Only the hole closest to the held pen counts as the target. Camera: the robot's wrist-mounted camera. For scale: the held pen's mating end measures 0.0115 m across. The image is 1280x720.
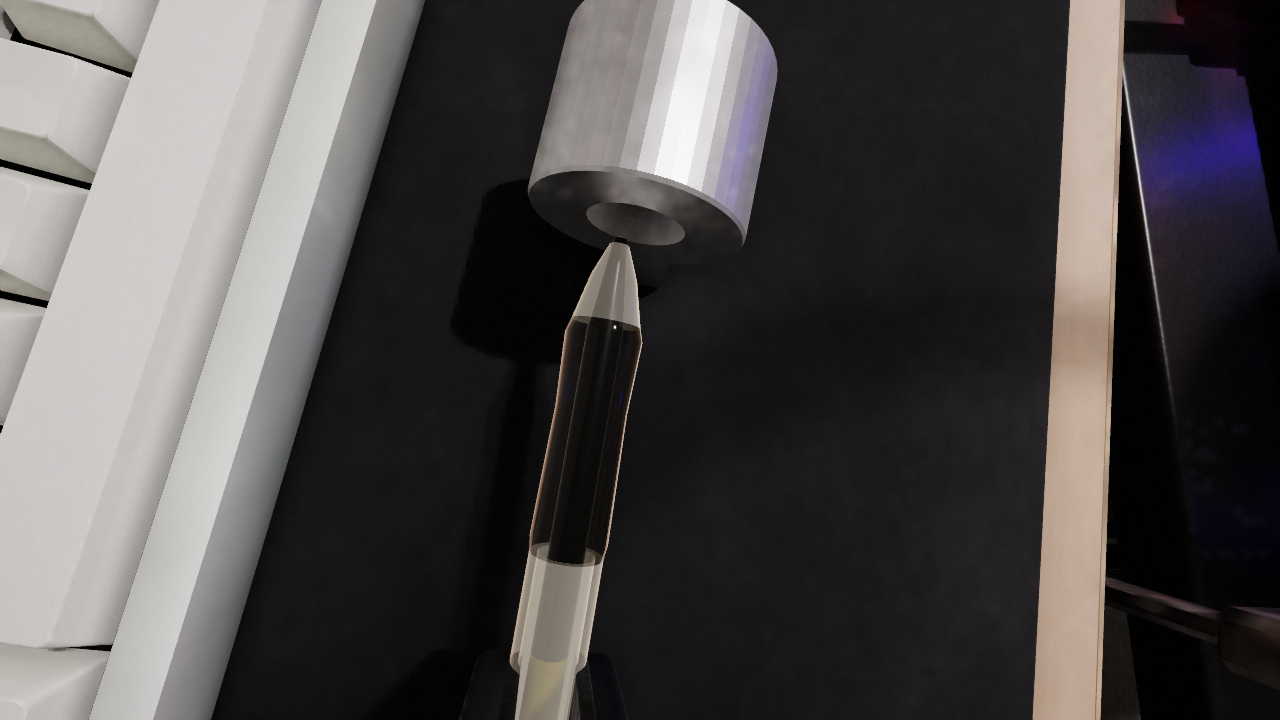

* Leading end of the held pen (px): [621, 236]
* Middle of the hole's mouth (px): [635, 225]
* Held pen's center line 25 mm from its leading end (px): [592, 399]
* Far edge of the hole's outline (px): [631, 241]
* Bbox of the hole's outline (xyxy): [585, 202, 684, 245]
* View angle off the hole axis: 69 degrees
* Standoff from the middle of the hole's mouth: 2.1 mm
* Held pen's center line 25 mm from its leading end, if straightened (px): [584, 398]
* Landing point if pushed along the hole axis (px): [624, 223]

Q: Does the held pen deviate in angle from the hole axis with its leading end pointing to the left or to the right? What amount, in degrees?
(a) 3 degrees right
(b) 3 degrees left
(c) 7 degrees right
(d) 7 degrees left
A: b

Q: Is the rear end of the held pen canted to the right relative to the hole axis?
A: Yes

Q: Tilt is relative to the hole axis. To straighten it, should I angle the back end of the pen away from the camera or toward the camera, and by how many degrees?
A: Toward the camera, 3 degrees

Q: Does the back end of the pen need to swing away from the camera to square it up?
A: No
